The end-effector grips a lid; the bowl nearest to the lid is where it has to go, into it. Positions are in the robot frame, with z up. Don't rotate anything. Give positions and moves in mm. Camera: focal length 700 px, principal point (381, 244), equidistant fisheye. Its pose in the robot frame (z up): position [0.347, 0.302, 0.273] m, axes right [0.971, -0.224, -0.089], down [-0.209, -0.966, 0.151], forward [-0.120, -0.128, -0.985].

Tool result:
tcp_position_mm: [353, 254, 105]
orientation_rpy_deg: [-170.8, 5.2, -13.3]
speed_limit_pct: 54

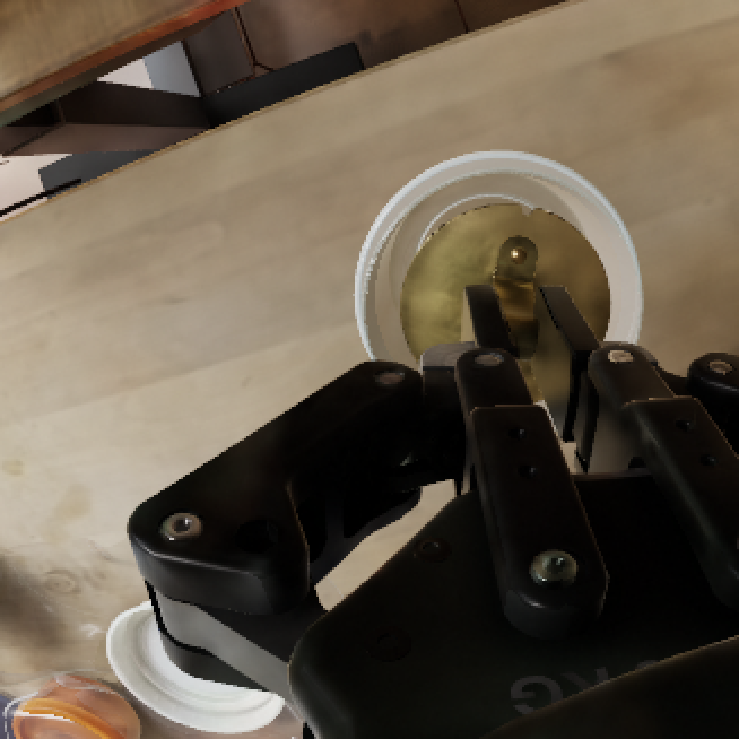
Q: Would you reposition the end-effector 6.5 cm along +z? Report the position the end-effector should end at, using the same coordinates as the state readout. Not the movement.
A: [353, 254, 170]
